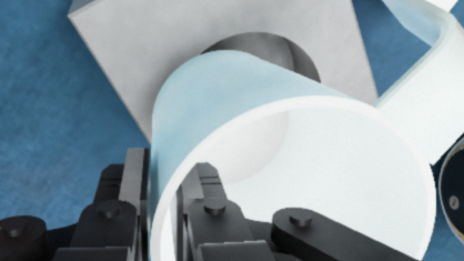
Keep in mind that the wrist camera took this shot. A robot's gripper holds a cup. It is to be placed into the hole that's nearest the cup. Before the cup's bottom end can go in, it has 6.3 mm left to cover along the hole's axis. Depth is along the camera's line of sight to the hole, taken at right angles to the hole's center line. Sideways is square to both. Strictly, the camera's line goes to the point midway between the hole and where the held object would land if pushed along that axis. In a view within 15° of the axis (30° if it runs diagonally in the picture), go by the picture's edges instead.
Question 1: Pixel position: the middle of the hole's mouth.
(249, 109)

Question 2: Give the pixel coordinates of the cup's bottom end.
(223, 121)

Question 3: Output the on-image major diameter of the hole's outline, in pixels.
155 px

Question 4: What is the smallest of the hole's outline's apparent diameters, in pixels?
136 px

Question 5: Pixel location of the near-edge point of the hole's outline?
(212, 45)

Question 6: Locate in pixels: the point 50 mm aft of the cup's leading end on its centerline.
(250, 163)

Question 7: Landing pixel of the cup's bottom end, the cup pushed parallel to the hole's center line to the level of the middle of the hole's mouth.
(220, 116)

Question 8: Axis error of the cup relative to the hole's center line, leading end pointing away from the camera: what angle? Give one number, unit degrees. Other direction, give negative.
6

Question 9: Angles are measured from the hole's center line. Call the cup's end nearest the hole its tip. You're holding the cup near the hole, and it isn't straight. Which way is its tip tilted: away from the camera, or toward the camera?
away

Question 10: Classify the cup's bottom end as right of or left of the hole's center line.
Left

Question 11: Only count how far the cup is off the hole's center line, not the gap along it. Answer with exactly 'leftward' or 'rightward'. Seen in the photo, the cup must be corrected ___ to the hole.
rightward
